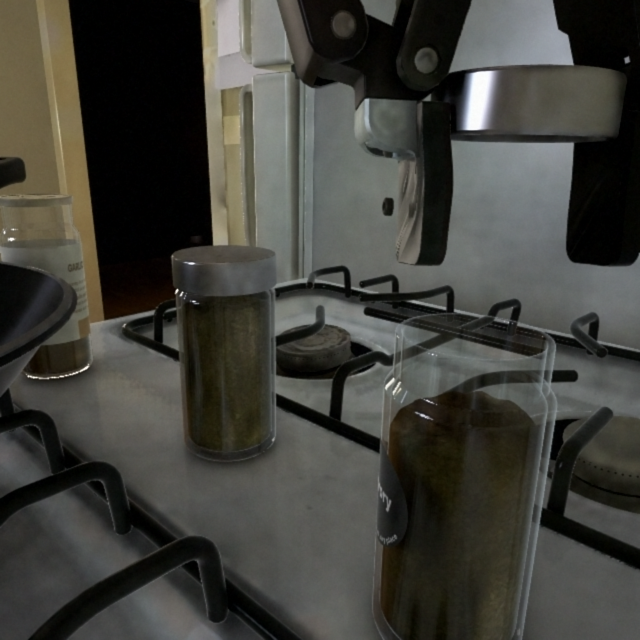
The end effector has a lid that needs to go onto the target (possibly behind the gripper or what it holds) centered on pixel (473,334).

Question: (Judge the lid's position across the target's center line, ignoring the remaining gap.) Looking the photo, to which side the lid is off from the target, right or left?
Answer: Right
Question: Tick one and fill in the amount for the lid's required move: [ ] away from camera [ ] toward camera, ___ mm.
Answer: Toward camera, 16.6 mm
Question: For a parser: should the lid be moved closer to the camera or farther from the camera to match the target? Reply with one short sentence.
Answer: It should be moved closer to the camera.
